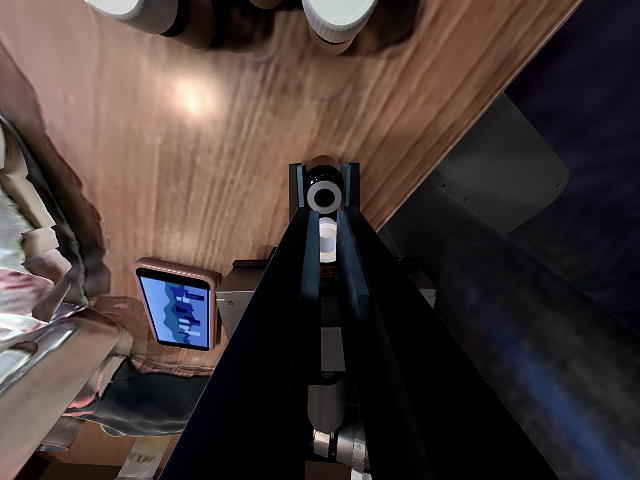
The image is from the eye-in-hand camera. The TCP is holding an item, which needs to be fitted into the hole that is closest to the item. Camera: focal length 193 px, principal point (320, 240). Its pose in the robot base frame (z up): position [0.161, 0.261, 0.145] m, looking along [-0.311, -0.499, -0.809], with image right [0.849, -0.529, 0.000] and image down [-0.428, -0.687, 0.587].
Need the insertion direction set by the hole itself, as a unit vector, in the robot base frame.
[0.00, 0.00, -1.00]
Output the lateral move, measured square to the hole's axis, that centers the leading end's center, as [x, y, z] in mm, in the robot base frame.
[0.2, -0.3, 0.0]
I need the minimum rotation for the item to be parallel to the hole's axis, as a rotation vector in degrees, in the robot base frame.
[3, -3, 0]
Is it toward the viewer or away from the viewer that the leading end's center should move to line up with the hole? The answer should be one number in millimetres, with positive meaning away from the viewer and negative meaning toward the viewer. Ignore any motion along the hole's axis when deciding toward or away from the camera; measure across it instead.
0.1
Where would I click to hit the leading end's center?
(325, 228)
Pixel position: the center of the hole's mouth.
(324, 198)
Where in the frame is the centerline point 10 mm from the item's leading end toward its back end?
(326, 240)
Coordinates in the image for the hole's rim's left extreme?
(314, 199)
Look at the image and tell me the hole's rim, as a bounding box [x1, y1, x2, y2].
[314, 189, 334, 208]
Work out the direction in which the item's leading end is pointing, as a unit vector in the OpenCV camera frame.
[-0.01, -0.52, 0.85]
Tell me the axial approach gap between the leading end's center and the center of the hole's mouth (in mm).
29.7 mm
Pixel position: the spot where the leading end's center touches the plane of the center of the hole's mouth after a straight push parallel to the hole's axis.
(324, 198)
